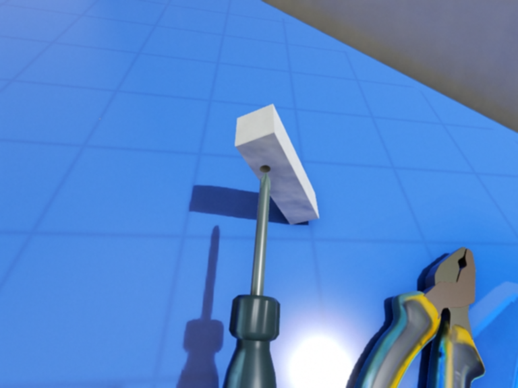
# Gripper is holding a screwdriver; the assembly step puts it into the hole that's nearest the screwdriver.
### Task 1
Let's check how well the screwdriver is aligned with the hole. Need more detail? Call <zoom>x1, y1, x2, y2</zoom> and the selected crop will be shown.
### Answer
<zoom>220, 120, 320, 220</zoom>
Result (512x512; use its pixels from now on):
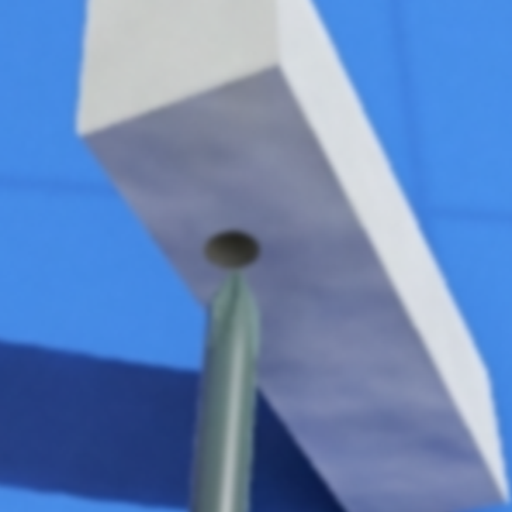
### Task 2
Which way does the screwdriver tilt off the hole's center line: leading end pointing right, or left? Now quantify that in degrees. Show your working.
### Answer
Leading end at (236, 274)
20 mm back along its center line: (224, 426)
If it were straight, that would be at (238, 412)
The difference has a component of 14.3 px left
At about 9.31 px/mm, that's 14.3 / 9.31 = 1.5 mm
Its back end leans asin(1.5 / 20) = 4° that way, so its leading end points right
Answer: 4 deg right
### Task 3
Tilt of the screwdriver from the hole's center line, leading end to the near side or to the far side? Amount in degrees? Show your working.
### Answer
Leading end at (236, 274)
20 mm back along its center line: (224, 426)
If it were straight, that would be at (238, 412)
The difference has a component of 16.3 px to the far side
At about 5.43 px/mm, that's 16.3 / 5.43 = 3.0 mm
Its back end leans asin(3.0 / 20) = 9° that way, so its leading end points to the near side
Answer: 9 deg to the near side
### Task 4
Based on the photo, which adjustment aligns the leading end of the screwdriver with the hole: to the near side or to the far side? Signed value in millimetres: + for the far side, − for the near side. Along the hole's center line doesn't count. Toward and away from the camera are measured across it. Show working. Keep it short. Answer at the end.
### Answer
Leading end at (236, 274), hole at (231, 250)
Gap along the axis ≈ 9.8 mm
Pushed straight in, it lands at (235, 214)
Its miss has a component of 35.7 px to the near side
Scale that way ≈ 5.69 px/mm
Offset = 35.7 / 5.69 = 6.3 mm
Answer: 6.3
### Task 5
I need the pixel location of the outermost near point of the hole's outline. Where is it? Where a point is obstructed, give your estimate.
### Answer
(231, 230)
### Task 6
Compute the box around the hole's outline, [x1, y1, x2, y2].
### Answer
[204, 231, 259, 269]
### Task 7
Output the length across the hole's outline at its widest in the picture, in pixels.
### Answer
56
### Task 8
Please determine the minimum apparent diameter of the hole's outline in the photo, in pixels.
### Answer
38
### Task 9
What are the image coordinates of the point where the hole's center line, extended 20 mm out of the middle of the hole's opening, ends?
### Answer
(233, 376)
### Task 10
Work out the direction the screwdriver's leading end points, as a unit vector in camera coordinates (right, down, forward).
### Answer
[0.07, -0.87, 0.48]
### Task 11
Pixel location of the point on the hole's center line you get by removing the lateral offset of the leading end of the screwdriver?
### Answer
(232, 309)
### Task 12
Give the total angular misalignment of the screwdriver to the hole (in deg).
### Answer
10
